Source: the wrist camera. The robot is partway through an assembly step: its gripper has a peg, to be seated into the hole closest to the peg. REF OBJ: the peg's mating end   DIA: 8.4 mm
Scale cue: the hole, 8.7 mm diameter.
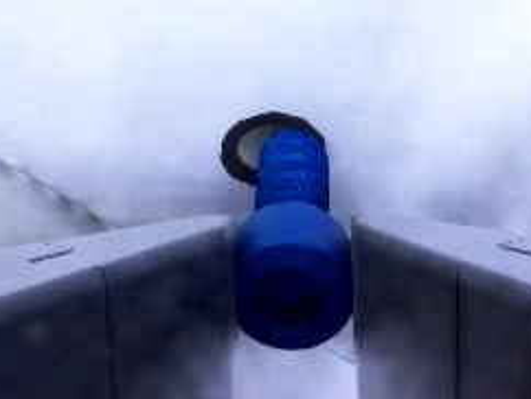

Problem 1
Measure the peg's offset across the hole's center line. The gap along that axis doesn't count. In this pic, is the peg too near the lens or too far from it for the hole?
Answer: Too near
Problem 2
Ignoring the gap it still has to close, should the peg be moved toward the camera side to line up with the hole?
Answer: No
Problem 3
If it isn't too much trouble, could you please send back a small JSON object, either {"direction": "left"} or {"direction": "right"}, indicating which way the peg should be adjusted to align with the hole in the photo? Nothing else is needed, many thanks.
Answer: {"direction": "left"}
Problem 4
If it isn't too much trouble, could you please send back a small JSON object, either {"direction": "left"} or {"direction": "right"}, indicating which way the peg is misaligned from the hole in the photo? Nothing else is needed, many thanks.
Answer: {"direction": "right"}
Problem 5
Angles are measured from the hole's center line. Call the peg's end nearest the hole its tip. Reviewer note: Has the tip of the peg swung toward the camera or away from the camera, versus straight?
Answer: The tip has swung 16° away from the camera.
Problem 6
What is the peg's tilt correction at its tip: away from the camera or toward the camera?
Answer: The tip needs 16° toward the camera.
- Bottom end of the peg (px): (293, 159)
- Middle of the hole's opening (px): (272, 151)
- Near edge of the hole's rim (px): (272, 124)
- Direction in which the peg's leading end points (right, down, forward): [0.04, -0.40, 0.92]
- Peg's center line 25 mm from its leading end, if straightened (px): (295, 327)
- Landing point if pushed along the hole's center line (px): (293, 137)
